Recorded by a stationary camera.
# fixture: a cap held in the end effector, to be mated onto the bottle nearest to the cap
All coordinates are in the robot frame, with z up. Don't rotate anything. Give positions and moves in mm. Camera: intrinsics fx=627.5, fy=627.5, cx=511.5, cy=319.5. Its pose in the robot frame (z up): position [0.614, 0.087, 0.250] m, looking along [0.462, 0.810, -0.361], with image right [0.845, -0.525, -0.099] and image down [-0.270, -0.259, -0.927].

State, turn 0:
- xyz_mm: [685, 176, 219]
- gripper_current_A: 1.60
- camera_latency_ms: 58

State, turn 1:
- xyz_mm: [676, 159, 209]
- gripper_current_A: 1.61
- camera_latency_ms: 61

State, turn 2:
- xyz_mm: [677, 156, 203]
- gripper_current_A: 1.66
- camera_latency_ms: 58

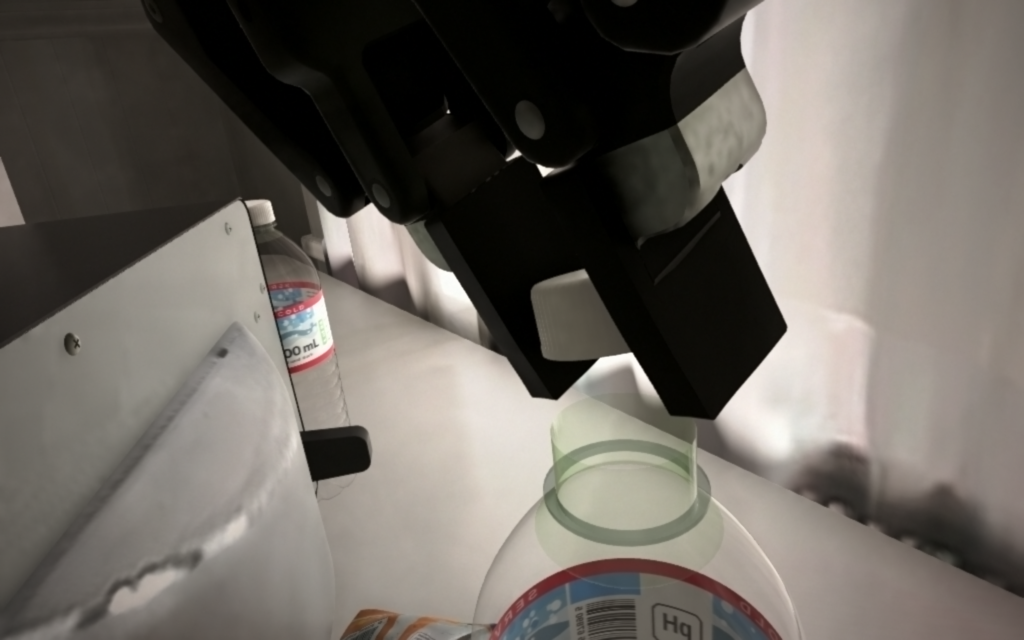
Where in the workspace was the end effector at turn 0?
[685, 176, 219]
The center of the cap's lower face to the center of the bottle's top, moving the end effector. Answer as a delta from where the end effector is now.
[-2, -1, -27]
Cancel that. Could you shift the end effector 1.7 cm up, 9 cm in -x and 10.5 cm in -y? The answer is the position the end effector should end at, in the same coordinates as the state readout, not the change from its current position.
[587, 51, 220]
